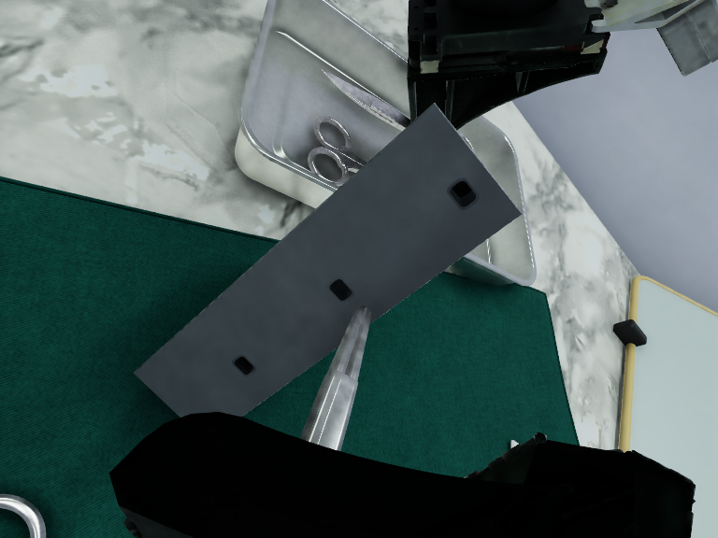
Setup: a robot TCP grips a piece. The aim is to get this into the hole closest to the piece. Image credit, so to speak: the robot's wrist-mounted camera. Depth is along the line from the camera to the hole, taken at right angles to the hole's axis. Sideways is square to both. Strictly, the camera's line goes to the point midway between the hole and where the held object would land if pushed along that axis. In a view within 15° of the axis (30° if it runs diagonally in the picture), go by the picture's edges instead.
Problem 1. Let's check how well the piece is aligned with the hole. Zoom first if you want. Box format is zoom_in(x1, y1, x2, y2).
zoom_in(280, 190, 480, 390)
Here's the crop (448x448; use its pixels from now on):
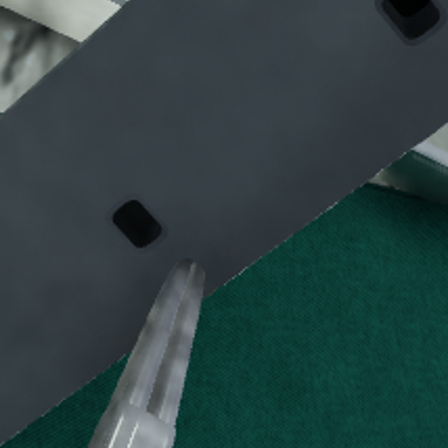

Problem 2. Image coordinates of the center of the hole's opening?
[136, 224]

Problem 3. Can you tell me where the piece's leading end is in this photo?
[191, 264]

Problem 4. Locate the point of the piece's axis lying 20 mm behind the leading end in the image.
[137, 424]

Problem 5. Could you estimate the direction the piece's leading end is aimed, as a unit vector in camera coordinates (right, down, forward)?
[0.25, -0.65, 0.71]

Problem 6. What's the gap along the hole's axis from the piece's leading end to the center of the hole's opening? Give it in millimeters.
16 mm

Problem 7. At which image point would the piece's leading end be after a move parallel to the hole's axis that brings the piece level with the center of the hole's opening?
[211, 207]

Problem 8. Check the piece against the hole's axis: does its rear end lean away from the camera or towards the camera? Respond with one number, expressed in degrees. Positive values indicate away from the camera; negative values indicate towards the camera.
22

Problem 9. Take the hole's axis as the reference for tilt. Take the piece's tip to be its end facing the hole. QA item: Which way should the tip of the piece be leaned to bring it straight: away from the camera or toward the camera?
The tip should be leaned 22° away from the camera.

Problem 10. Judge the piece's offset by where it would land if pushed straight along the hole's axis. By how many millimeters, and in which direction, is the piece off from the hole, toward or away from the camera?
6 mm toward the camera

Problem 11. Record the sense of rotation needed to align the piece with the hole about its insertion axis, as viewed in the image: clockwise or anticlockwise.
clockwise

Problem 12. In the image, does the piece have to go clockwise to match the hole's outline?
Yes.
